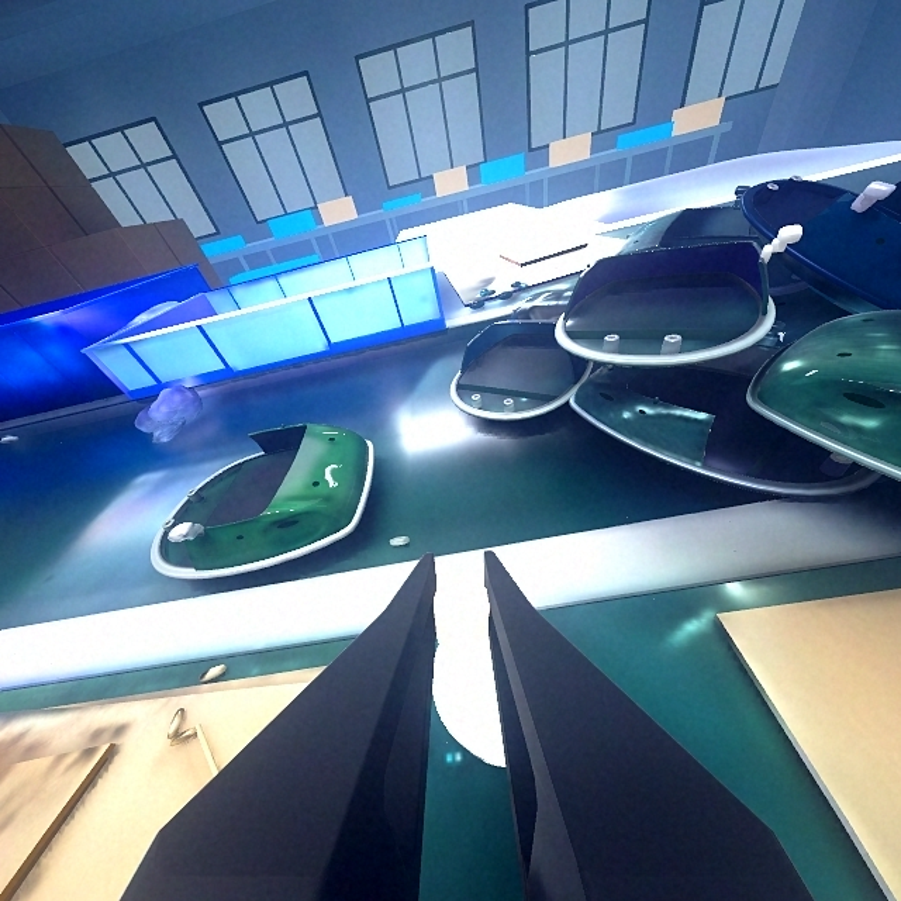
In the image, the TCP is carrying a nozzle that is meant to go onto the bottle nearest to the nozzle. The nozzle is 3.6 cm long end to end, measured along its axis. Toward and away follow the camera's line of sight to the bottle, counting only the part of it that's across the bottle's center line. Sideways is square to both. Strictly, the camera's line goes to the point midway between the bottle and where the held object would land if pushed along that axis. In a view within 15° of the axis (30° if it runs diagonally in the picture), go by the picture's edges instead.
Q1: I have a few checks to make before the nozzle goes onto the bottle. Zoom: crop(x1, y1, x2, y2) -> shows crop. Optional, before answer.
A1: crop(380, 550, 550, 720)
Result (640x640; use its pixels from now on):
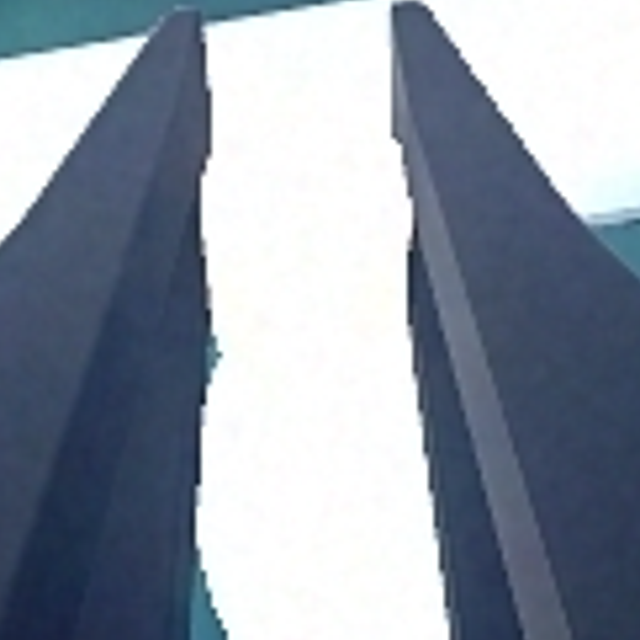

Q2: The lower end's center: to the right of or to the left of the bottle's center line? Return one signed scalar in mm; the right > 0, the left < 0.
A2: -3.4

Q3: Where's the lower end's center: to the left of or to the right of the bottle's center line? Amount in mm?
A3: left, 3.4 mm

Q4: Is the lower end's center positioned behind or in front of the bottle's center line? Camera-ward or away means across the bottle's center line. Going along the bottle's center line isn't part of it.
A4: behind

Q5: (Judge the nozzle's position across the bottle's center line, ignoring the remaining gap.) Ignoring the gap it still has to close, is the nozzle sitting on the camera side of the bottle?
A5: No

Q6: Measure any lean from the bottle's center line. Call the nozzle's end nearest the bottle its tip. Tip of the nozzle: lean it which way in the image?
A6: Right

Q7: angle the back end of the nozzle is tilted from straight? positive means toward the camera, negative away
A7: -3°

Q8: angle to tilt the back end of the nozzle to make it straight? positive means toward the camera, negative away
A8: +3°

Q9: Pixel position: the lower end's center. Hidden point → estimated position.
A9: [311, 303]

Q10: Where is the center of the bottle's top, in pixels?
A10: [384, 374]

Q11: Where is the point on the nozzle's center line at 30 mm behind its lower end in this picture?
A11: [290, 94]

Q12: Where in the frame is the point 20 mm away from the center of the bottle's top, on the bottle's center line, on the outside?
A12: [349, 283]

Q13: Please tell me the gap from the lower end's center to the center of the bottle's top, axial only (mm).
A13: 4.2 mm

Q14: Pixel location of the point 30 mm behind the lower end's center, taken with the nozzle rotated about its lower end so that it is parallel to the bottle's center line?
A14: [238, 142]

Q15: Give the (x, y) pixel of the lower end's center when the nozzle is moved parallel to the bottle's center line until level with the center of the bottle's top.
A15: [319, 321]

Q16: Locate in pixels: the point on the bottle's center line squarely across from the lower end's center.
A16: [378, 357]

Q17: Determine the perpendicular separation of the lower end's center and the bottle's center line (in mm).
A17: 7.0 mm
